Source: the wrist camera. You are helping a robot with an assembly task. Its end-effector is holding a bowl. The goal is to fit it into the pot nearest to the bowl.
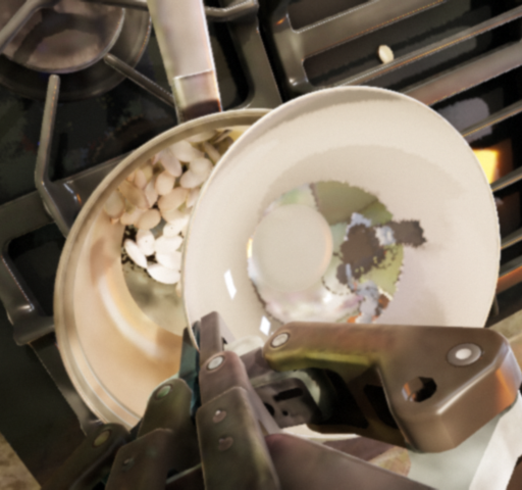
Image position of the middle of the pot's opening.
(256, 304)

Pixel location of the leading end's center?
(292, 248)

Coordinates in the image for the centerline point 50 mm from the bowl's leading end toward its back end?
(346, 266)

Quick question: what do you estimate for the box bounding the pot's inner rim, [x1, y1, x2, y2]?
[58, 115, 416, 458]

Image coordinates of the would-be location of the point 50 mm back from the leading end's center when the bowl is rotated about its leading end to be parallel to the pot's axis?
(341, 287)

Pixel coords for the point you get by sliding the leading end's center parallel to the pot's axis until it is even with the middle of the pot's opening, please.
(287, 244)

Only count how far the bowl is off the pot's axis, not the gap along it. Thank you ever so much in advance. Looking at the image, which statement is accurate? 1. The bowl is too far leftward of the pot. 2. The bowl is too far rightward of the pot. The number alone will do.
2

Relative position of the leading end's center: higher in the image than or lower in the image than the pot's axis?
Higher

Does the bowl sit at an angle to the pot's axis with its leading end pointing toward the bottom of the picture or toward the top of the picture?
Down

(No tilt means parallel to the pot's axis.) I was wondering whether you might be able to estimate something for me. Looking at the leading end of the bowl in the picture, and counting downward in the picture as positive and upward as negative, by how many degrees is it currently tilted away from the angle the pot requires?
+9°

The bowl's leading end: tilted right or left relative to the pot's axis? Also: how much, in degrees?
Left, 2°

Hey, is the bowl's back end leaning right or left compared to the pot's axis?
Right

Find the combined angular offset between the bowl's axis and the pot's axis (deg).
9°
